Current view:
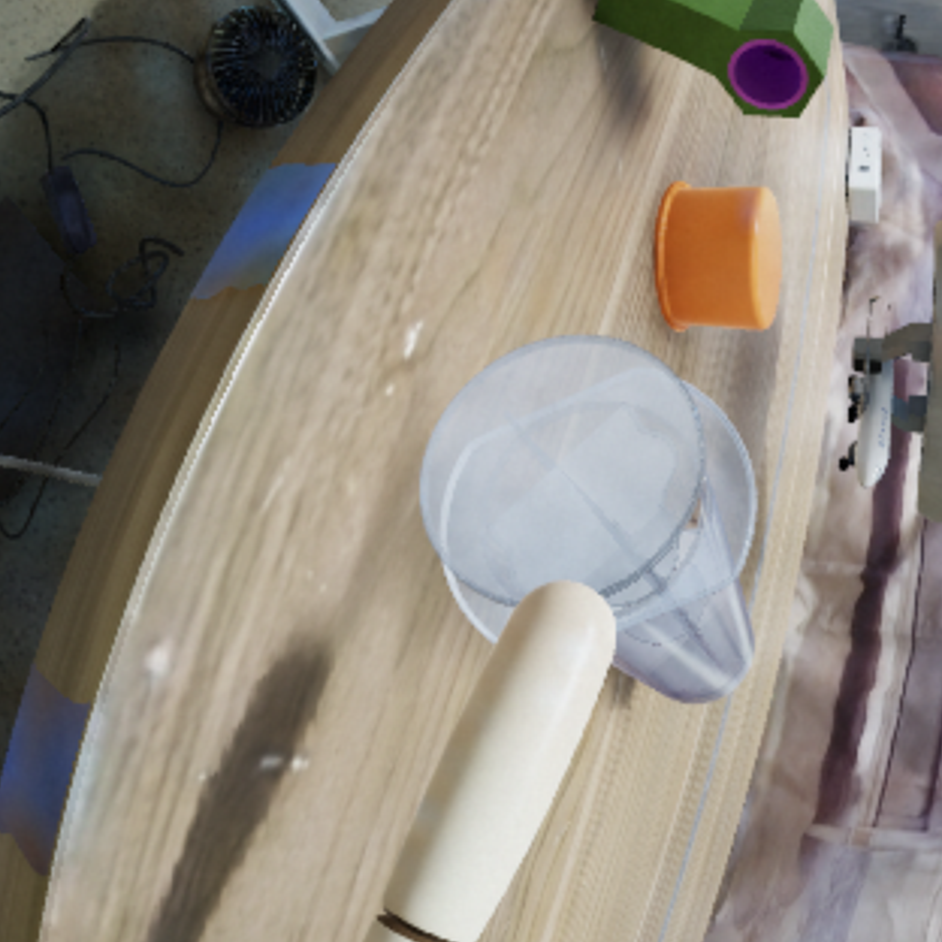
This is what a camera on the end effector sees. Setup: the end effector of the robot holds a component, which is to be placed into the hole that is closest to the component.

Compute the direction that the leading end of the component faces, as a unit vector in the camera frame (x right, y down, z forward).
[0.39, -0.79, 0.48]

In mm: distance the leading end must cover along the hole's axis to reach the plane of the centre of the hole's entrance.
165.2 mm

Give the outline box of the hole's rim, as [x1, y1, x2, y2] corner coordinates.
[734, 44, 801, 104]

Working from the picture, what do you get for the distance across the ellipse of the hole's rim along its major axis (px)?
69 px

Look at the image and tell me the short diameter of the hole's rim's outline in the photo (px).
58 px

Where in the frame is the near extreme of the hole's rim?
(777, 47)

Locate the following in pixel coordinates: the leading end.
(582, 589)

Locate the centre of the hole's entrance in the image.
(767, 75)

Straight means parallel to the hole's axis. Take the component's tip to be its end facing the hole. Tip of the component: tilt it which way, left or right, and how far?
3.1° to the left

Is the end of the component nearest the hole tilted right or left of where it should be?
right

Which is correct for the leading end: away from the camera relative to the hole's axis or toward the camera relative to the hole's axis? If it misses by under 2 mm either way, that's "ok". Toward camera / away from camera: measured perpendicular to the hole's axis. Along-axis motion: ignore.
Away

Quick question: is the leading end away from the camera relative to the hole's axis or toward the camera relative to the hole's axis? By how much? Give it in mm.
Away, 3.3 mm

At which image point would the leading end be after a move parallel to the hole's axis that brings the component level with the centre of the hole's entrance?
(764, 84)

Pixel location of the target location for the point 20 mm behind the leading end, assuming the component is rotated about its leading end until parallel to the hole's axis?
(536, 710)
